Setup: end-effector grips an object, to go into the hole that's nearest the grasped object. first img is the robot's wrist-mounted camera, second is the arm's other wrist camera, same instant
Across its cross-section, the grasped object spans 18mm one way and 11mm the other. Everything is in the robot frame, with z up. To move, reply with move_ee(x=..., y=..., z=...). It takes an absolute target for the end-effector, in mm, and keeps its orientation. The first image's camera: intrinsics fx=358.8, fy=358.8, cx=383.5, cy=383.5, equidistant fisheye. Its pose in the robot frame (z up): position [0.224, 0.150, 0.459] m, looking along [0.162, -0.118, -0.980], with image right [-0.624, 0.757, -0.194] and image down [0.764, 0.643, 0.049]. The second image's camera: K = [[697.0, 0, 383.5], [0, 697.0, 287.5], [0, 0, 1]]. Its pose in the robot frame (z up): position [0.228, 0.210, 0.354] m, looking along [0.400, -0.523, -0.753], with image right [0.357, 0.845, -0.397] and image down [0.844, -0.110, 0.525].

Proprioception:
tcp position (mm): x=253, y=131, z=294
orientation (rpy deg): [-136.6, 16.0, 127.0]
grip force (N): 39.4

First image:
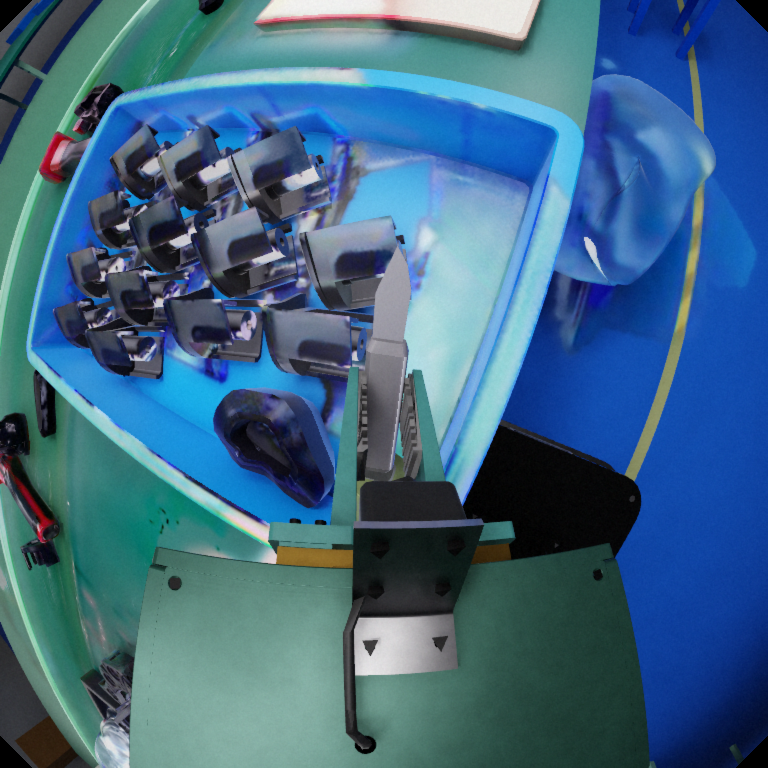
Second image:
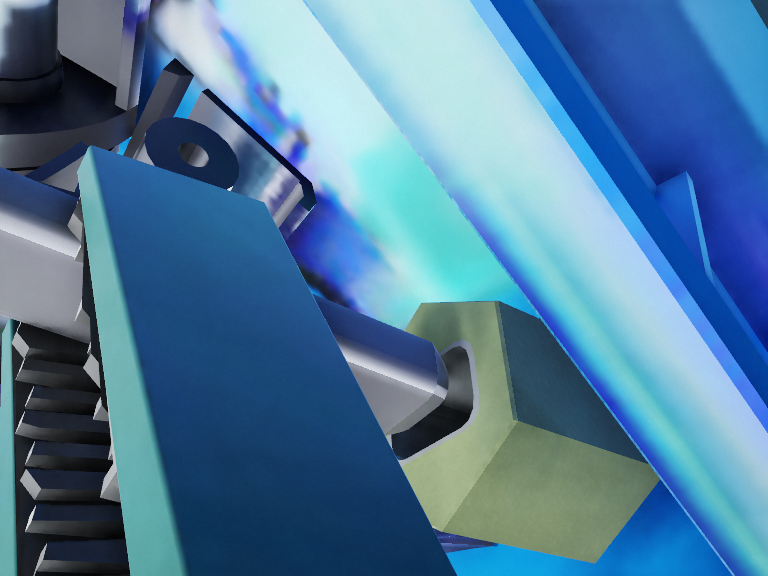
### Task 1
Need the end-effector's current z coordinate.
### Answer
294
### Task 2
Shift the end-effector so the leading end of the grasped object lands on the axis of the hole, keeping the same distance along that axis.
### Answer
move_ee(x=254, y=129, z=294)
